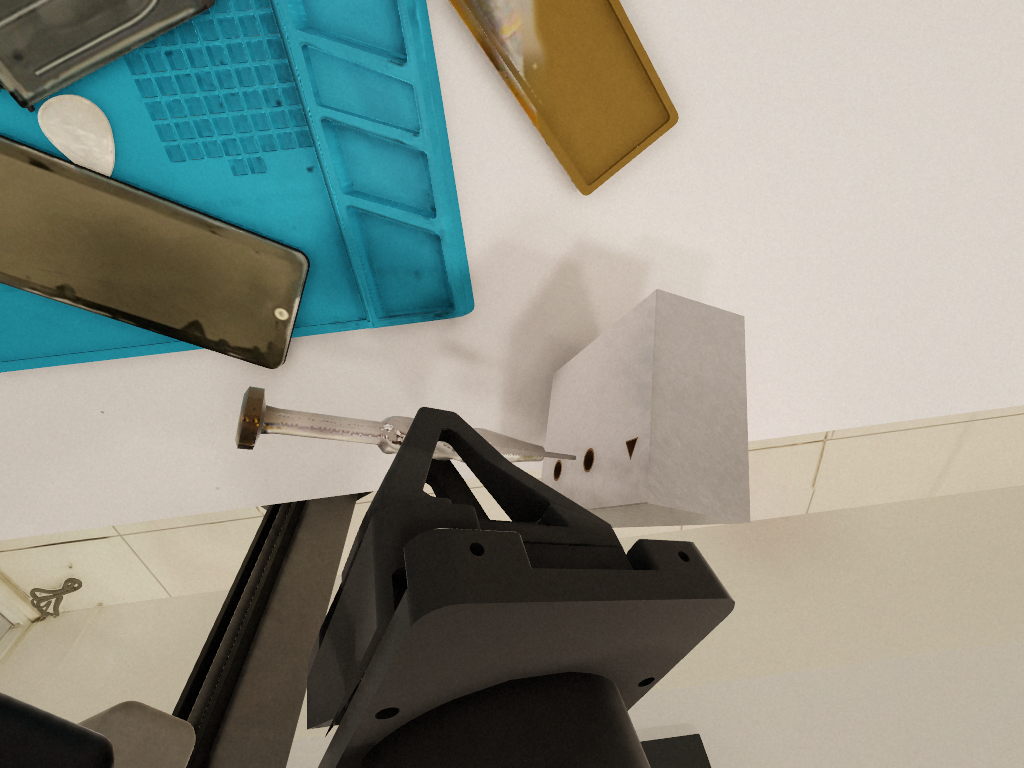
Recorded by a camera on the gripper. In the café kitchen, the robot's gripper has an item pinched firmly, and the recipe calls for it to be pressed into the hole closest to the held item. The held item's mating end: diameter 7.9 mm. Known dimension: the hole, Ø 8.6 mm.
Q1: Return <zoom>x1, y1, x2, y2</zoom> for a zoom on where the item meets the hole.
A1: <zoom>530, 400, 630, 500</zoom>
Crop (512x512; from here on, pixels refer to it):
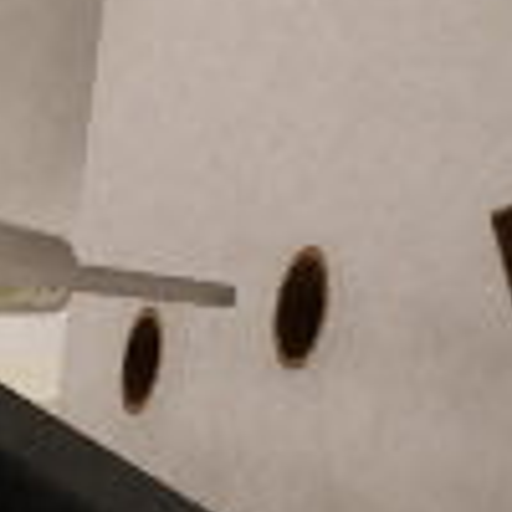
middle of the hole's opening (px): [300, 308]
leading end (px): [229, 296]
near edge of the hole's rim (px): [322, 312]
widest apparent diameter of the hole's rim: 104 px
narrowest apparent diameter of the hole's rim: 43 px
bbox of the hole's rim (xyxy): [277, 257, 324, 359]
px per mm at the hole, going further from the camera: 5.0
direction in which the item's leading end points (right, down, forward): [0.86, 0.17, 0.49]
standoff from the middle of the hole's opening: 5 mm
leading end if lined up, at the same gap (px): [246, 297]
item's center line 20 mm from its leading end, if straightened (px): [8, 249]
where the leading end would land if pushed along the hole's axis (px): [282, 307]

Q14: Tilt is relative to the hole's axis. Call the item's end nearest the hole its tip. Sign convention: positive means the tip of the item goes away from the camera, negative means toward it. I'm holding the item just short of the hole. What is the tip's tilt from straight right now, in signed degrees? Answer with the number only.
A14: 15

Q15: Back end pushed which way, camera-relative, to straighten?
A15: Away from the camera.

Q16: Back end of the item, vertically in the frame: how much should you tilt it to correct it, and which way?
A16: 4°, up

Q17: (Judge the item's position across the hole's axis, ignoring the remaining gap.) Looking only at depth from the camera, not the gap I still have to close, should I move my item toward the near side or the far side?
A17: Toward the near side.

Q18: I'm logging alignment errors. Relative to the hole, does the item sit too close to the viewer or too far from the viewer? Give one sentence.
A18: It sits too far from the viewer.
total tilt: 16°
